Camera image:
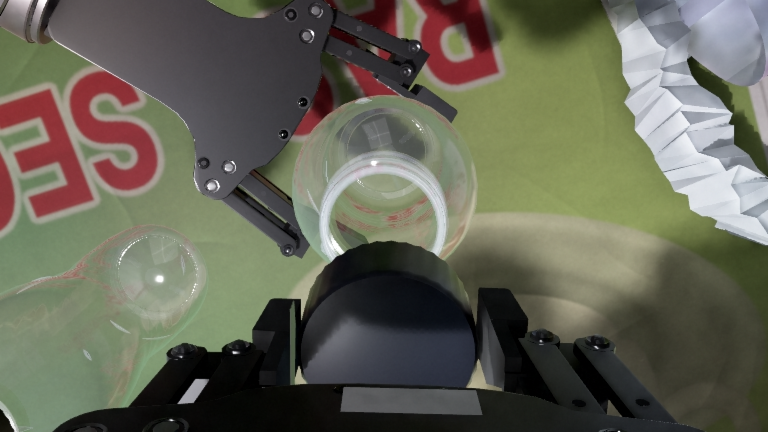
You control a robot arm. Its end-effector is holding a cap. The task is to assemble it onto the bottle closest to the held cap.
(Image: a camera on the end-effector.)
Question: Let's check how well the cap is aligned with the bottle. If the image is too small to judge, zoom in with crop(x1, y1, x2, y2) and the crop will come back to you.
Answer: crop(110, 2, 540, 432)
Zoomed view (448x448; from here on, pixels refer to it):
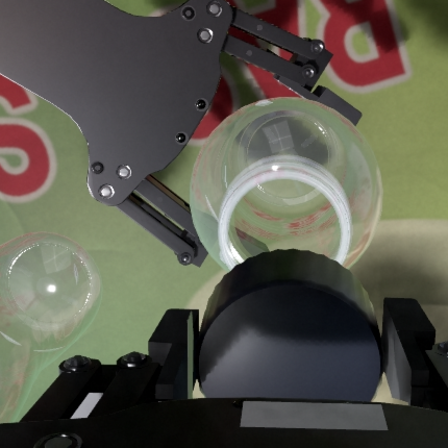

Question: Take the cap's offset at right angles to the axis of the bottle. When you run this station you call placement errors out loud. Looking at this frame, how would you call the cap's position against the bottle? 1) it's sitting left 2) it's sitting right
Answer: 2

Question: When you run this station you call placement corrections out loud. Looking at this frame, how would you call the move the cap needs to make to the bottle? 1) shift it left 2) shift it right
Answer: 1

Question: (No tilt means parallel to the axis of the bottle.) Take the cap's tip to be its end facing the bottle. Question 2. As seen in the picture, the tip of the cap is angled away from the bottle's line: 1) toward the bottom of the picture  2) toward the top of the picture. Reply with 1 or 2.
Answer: 2

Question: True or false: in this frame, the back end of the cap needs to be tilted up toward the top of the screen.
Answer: True

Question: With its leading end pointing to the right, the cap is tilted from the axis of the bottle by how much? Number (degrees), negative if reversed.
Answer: 0

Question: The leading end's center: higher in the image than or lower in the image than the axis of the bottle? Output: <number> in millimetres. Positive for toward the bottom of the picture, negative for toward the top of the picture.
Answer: 18.9

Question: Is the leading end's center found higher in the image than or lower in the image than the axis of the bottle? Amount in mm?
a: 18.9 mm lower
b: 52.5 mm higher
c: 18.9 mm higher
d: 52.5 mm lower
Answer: a
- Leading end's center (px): x=289, y=328
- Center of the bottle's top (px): x=284, y=235
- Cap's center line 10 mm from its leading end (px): x=289, y=350
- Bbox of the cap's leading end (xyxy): [203, 248, 375, 402]
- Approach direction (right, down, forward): [0.00, -0.19, 0.98]
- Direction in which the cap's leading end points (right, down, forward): [0.01, -0.32, 0.95]

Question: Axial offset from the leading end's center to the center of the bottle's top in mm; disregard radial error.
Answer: Can't tell exactly when looking along the axis: probably 8 to 27 mm. A side view would help.
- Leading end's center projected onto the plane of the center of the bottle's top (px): x=289, y=308
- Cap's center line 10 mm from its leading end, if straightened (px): x=289, y=344
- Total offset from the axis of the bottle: 19.0 mm
